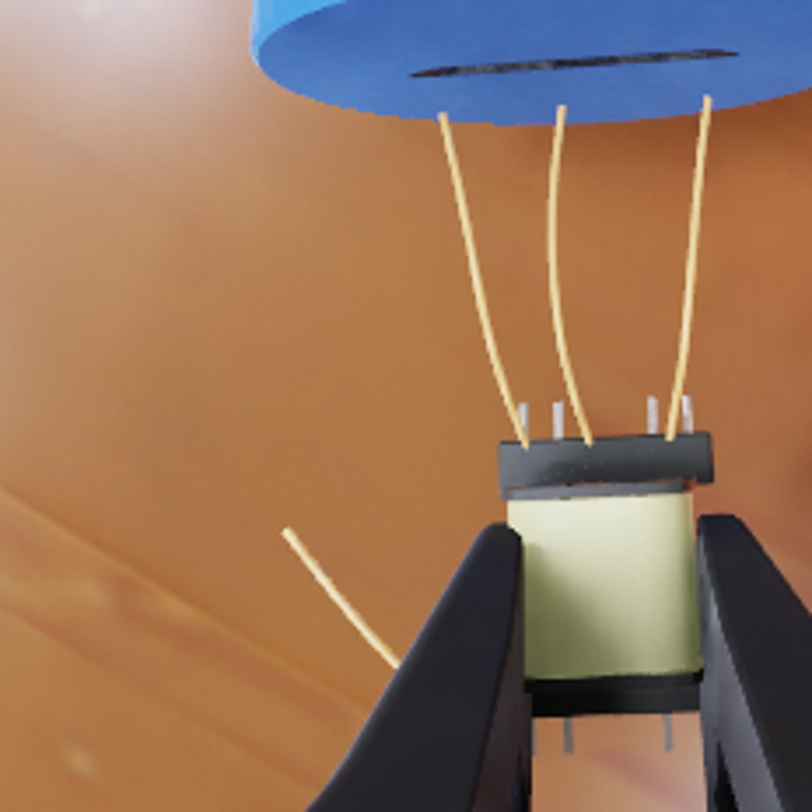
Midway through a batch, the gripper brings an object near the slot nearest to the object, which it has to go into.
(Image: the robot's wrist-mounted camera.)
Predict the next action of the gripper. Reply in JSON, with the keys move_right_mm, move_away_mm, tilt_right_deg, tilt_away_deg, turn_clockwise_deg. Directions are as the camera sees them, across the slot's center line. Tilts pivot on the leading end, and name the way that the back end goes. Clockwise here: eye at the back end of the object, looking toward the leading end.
{"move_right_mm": -0.2, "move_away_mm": 0.3, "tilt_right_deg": 0, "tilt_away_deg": 1, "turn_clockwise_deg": -2}

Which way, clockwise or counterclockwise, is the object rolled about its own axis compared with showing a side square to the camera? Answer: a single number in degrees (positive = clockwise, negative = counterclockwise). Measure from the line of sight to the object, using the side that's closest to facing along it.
-6

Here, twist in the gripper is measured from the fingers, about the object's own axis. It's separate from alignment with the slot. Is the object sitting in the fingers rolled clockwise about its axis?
No

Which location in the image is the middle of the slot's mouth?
(570, 63)

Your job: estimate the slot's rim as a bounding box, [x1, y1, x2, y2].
[435, 52, 711, 74]

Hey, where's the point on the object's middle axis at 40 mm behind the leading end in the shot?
(593, 634)

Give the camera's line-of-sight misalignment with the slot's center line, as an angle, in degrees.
76°

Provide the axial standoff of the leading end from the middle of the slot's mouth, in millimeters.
3.6 mm

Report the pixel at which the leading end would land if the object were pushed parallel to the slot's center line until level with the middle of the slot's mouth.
(573, 62)

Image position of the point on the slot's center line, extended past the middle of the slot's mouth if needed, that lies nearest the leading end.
(572, 105)

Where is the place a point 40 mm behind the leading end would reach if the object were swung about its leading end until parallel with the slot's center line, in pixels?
(592, 632)

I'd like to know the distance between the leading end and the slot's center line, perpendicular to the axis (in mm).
0.4 mm
